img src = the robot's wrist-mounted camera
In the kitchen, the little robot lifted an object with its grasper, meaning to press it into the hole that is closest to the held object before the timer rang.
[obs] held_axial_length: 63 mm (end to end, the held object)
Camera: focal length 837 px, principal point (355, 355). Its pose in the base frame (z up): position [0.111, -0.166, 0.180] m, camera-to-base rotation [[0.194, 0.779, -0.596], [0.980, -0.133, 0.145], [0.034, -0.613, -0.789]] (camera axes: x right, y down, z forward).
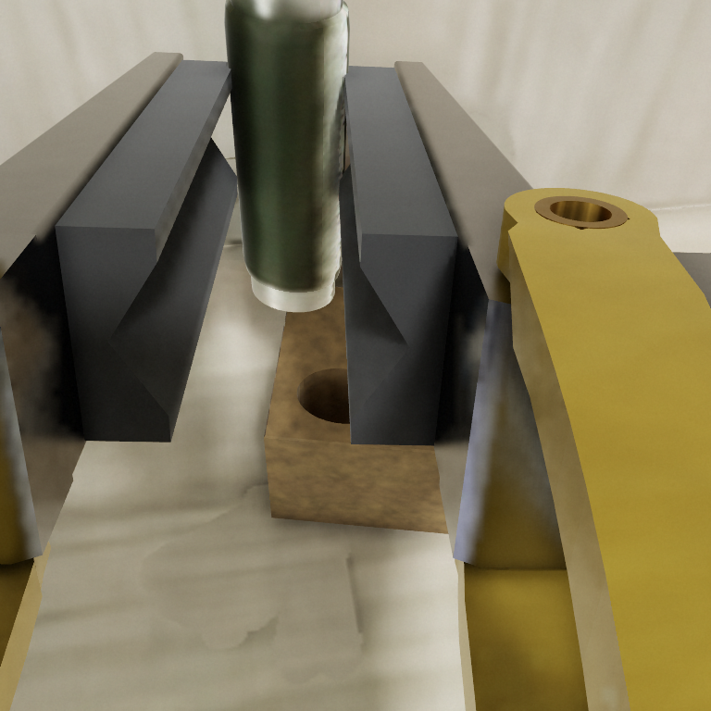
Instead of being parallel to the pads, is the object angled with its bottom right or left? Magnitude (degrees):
right, 1°
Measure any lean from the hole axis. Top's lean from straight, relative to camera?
2° away from the camera.
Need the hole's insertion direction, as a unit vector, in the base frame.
[0.00, 0.00, -1.00]
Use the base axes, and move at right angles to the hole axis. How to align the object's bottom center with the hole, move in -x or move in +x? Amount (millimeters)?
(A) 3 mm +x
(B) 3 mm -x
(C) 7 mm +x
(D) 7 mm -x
C
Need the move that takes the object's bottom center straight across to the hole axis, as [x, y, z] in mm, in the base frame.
[7.2, 8.1, 0.0]
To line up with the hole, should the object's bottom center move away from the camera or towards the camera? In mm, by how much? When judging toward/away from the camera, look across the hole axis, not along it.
towards, 6 mm
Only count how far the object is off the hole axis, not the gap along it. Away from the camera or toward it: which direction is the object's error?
Away from the camera.
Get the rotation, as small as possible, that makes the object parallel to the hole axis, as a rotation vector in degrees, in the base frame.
[1, 2, 0]
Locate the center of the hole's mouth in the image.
(341, 395)
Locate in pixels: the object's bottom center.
(293, 289)
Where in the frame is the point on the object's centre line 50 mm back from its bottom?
(287, 33)
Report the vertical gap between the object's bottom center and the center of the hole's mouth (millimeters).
26 mm
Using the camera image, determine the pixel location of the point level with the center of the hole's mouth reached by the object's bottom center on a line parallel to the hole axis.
(296, 372)
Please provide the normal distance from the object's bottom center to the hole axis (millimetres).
11 mm
